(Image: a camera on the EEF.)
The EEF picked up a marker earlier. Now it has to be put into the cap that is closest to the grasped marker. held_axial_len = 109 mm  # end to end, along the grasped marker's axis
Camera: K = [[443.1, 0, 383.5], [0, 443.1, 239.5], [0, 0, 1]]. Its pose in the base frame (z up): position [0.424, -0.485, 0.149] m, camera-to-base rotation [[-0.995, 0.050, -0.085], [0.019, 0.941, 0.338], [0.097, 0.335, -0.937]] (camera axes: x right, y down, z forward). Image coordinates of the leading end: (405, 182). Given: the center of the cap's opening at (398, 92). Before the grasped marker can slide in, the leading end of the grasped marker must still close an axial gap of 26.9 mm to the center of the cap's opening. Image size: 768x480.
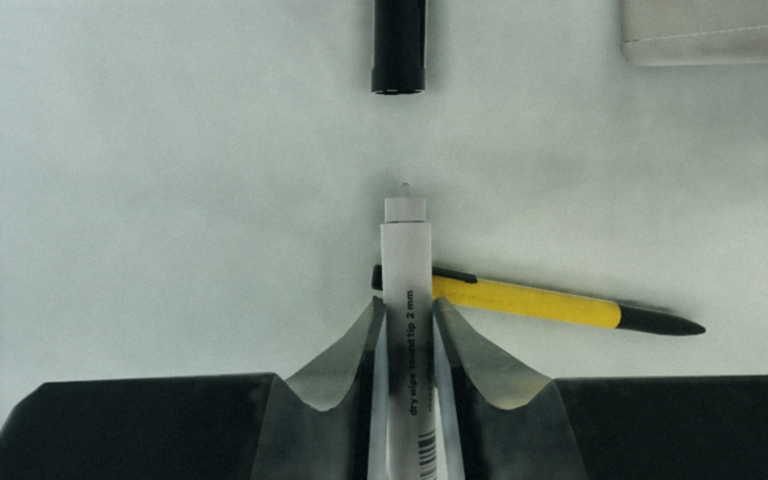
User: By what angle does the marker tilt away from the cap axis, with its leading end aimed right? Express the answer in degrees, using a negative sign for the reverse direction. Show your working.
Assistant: Leading end at (405, 182)
50 mm back along its center line: (410, 340)
If it were straight, that would be at (407, 328)
The difference has a component of 1.9 px right
At about 3.05 px/mm, that's 1.9 / 3.05 = 0.6 mm
Its rear end leans asin(0.6 / 50) = 1° that way, so its leading end points left
=> -1

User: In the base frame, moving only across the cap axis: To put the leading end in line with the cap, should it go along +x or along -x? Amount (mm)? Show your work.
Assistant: Move right ≈ -1.5 mm, along [-0.99, -0.01, 0.13]
Move farther from the camera ≈ -2.2 mm, along [-0.13, 0.11, -0.99]
x: -1.5 × -0.99 + -2.2 × -0.13 = 1.8 mm
=> +x, 1.8 mm

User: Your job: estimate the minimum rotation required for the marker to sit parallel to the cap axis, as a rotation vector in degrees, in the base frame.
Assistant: [-14, 0, 1]

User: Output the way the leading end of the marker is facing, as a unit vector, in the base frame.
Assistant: [-0.02, -0.94, -0.34]

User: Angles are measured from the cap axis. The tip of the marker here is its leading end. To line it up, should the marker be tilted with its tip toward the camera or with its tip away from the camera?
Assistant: Tilt it 14° with its tip toward the camera.

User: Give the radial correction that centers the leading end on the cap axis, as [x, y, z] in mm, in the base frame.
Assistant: [1.8, -0.2, 2.0]

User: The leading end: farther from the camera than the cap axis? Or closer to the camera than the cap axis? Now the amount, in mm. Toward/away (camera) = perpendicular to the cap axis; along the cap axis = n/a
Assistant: Hard to tell from this view: probably between 7.0 mm closer and 8.0 mm farther. I'd look again from closer, or from another side.
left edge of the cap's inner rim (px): (374, 93)
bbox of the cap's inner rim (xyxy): [375, 90, 422, 94]
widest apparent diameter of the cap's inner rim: 47 px
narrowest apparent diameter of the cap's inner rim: 4 px
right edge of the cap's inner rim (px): (422, 91)
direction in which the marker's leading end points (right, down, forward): [-0.03, -1.00, 0.01]
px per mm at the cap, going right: 3.4
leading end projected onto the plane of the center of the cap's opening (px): (403, 92)
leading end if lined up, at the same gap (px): (400, 183)
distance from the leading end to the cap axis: 2.7 mm
